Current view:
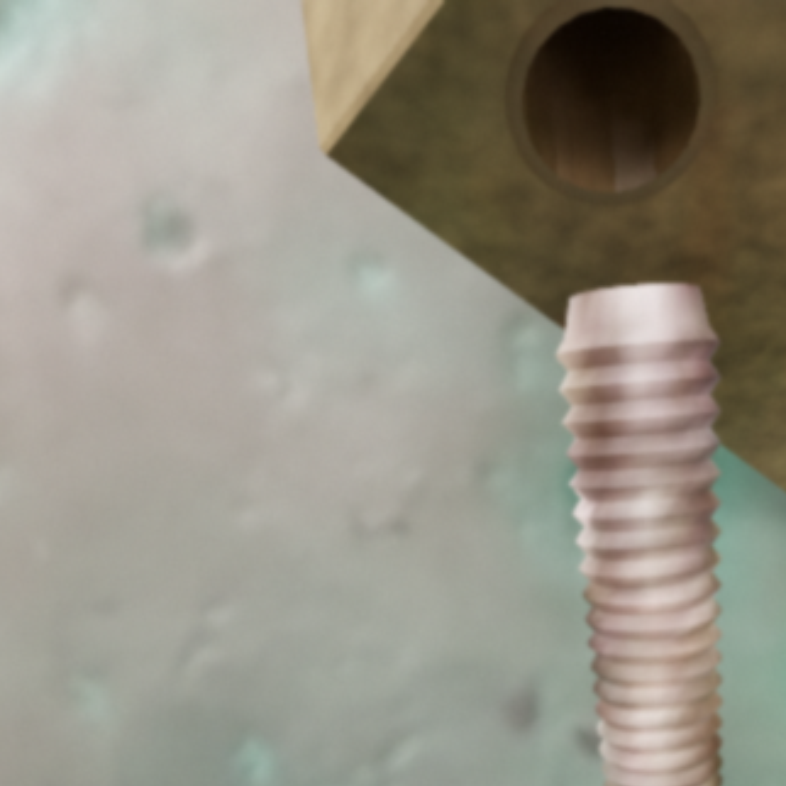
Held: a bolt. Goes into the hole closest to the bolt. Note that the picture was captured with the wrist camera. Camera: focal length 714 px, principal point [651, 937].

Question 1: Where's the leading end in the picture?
[634, 293]
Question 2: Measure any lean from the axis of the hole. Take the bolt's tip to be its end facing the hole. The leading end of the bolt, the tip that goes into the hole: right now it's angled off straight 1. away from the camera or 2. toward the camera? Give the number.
2
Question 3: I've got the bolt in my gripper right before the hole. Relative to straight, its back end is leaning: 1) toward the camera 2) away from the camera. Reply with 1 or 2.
2
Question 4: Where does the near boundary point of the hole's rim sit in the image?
[603, 7]
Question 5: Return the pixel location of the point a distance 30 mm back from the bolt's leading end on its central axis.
[659, 722]
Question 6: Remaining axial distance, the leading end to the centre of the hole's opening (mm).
14 mm
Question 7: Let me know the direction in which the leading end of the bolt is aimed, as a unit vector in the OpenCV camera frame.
[-0.06, -0.80, -0.60]
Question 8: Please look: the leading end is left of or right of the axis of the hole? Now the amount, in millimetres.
Right, 1 mm
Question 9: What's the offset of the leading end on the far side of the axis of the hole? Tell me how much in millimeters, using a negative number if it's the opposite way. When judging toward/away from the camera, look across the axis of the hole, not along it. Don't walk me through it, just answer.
-3
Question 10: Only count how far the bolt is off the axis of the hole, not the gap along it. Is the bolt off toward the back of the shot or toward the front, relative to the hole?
Toward the front
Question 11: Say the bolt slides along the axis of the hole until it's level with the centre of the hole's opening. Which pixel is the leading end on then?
[616, 56]
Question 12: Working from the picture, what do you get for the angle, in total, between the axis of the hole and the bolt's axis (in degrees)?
30°
